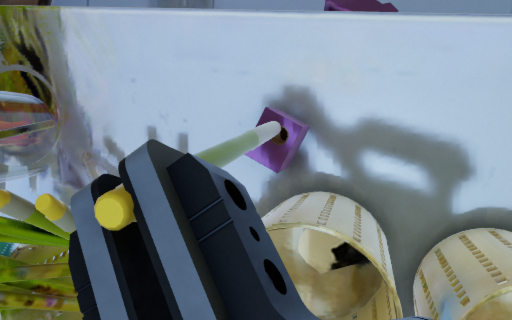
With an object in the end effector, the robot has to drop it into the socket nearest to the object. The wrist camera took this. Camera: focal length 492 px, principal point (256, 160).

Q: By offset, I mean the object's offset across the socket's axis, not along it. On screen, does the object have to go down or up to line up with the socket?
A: Down
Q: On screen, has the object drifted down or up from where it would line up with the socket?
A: Up
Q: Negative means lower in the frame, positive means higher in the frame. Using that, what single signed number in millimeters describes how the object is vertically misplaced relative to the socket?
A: +4 mm
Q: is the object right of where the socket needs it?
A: no
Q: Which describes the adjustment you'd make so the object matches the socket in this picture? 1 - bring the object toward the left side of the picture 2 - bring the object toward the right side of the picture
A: 2
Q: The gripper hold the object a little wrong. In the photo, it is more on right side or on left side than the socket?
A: Left side
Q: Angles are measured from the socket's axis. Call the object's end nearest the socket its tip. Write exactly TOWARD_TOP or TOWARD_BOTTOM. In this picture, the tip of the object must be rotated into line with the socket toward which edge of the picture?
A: TOWARD_BOTTOM
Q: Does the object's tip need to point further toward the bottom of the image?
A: Yes
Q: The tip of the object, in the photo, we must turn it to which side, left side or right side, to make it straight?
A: right
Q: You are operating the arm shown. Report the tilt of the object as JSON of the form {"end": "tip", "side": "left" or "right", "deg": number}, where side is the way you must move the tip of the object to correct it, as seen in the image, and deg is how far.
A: {"end": "tip", "side": "right", "deg": 2}
